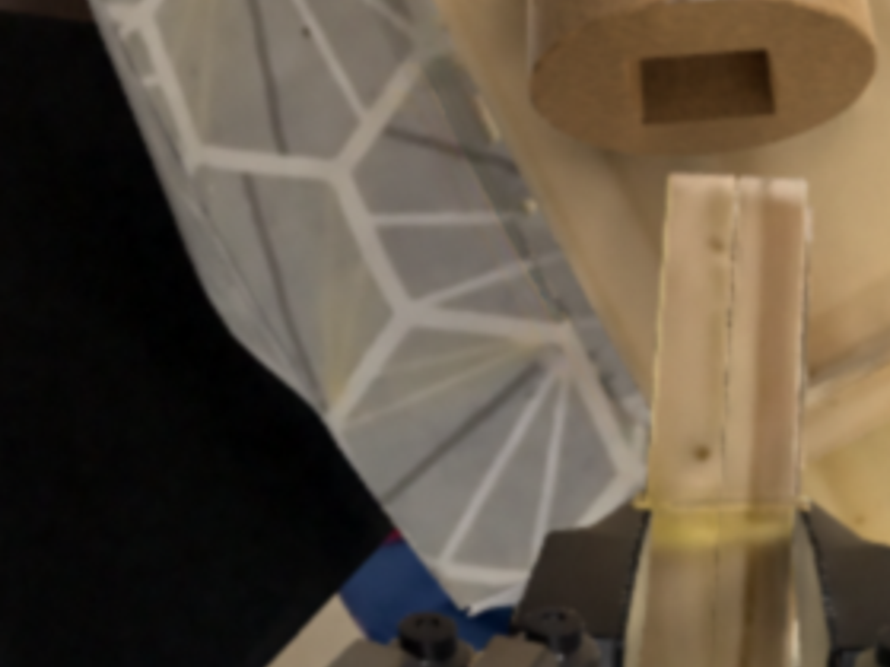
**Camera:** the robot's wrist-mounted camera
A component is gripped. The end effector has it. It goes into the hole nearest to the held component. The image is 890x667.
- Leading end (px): (741, 200)
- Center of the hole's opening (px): (704, 89)
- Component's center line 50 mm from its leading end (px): (727, 479)
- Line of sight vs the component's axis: 71°
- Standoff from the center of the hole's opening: 20.3 mm
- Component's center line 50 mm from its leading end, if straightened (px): (770, 478)
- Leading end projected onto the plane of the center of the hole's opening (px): (730, 99)
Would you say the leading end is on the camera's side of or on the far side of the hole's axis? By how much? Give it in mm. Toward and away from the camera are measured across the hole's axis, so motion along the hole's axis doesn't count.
Far side, 5.4 mm
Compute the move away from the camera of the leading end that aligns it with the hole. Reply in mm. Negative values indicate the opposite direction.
-5.4
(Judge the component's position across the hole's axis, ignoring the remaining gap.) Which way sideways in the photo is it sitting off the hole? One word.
right
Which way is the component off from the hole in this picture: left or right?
right
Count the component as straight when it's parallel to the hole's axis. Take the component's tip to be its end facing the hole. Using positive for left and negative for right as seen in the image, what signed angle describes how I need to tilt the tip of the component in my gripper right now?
8°
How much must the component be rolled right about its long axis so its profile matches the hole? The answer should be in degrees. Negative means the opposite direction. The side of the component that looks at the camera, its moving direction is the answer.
-1
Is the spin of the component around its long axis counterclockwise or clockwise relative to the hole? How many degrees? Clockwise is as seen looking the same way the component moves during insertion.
Clockwise, 1°
